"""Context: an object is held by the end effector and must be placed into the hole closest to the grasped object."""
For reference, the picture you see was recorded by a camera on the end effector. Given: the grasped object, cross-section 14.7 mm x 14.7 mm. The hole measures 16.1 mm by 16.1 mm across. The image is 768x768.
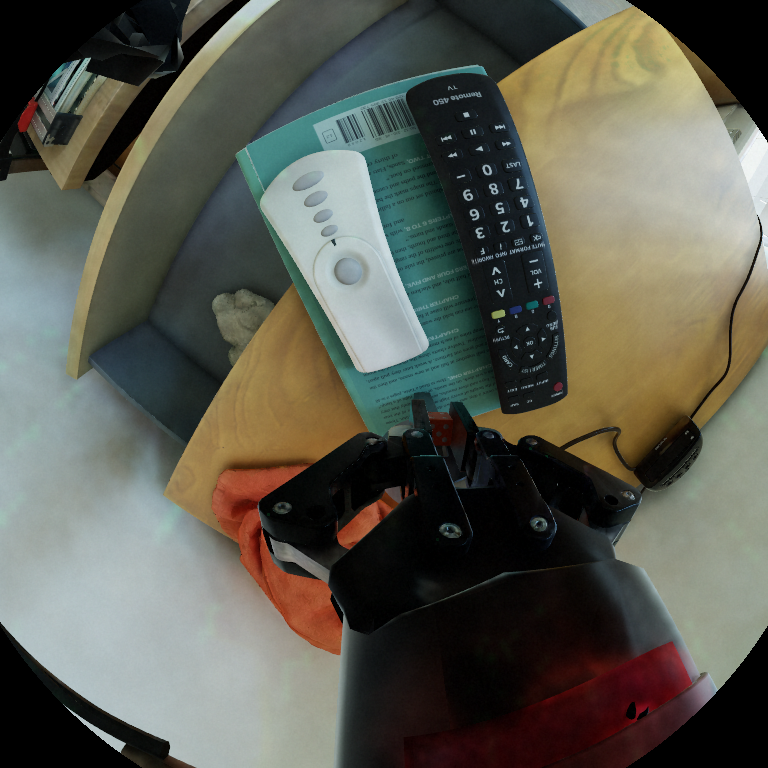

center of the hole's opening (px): [431, 446]
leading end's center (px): [435, 440]
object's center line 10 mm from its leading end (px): [436, 423]
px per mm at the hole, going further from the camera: 1.2
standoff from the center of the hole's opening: 2.8 mm
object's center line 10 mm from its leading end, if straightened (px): [436, 426]
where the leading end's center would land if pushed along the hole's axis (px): [434, 444]
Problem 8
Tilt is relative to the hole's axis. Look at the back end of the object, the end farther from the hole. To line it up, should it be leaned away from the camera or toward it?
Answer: Toward it
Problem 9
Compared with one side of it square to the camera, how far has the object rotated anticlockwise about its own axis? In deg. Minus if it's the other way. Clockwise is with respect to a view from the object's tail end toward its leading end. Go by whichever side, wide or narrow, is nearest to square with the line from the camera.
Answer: 11.3
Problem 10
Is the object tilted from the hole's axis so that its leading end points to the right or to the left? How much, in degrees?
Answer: left, 1.6°
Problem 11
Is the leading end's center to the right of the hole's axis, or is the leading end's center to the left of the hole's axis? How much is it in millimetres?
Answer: right, 2.0 mm
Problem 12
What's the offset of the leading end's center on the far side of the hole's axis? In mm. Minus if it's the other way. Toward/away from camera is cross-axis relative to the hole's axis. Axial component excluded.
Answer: 1.8
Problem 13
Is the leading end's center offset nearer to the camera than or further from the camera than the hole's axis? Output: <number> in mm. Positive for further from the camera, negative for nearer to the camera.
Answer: 1.8
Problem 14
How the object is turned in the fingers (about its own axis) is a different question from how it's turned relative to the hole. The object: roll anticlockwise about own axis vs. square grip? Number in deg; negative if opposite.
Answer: -0.2
